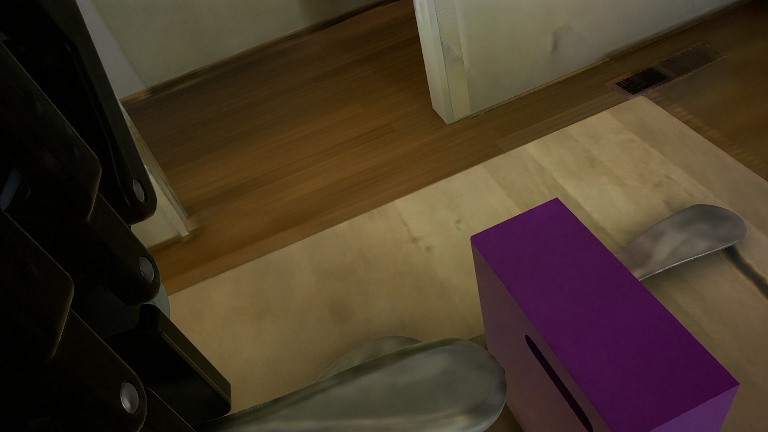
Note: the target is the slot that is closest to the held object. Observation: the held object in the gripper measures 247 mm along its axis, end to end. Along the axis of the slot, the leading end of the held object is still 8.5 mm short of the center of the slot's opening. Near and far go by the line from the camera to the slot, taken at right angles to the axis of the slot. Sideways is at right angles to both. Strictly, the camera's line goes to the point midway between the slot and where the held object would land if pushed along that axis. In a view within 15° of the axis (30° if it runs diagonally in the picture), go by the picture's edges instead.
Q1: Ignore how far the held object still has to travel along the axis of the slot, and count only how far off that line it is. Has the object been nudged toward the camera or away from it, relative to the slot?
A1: Away from it
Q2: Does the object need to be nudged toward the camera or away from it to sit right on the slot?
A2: Toward it
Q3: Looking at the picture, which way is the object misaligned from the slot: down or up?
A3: Up
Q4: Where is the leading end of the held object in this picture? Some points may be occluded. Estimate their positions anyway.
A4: [503, 372]
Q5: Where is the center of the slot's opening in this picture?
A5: [556, 381]
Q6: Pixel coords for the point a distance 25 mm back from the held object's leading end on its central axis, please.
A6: [402, 397]
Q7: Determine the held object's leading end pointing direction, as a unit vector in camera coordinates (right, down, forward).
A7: [0.97, -0.21, 0.10]
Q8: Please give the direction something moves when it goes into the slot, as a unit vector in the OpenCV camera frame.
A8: [0.91, -0.40, 0.12]
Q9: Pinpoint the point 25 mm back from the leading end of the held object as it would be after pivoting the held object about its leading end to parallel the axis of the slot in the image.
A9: [409, 418]
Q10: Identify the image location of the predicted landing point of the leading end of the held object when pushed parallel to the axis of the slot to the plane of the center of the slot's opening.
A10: [534, 356]
